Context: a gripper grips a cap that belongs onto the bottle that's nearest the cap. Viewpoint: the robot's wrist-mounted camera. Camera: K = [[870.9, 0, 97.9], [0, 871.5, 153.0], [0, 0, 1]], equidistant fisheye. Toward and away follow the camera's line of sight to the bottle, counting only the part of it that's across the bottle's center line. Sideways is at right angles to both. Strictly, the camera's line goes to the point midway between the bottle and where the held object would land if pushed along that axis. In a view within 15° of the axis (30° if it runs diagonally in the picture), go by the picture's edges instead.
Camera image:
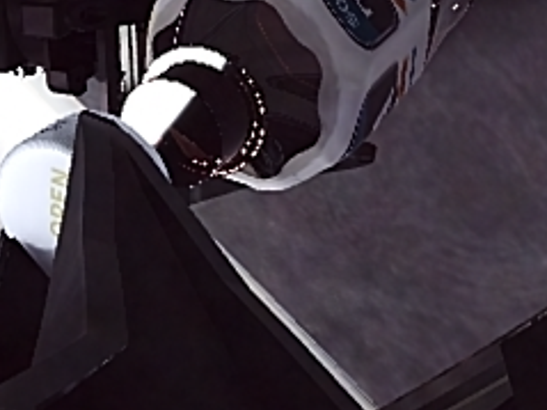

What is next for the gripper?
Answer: It's lined up and straight, so guide it straight on.
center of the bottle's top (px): (169, 134)
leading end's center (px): (105, 185)
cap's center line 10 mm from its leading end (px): (74, 207)
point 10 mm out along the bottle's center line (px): (145, 152)
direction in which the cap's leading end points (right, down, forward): [0.55, -0.37, 0.74]
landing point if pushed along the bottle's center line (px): (170, 136)
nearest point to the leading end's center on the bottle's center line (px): (104, 183)
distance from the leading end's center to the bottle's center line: 0 mm
